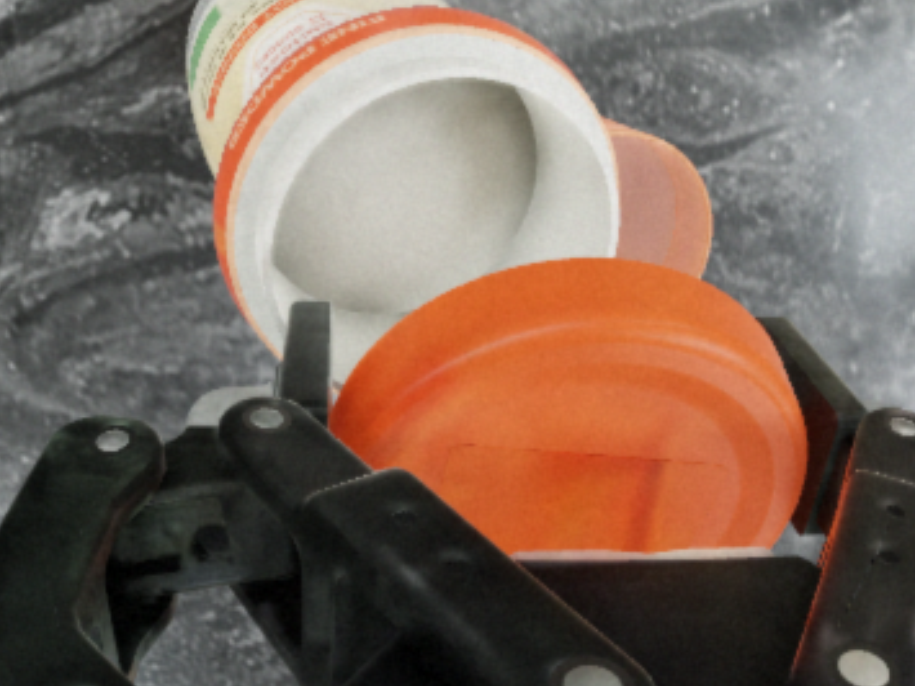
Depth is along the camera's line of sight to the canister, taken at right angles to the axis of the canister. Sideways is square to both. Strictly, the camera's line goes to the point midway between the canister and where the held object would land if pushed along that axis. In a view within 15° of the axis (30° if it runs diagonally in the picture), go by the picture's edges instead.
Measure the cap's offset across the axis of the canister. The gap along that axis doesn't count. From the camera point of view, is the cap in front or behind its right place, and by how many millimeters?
Behind, 23.1 mm

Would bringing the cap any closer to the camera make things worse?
No

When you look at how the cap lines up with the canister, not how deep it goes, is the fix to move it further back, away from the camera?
No

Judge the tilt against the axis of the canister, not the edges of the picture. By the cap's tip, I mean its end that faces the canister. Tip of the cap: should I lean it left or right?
Left.

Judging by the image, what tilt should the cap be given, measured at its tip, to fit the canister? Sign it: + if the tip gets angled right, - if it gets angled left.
-16°
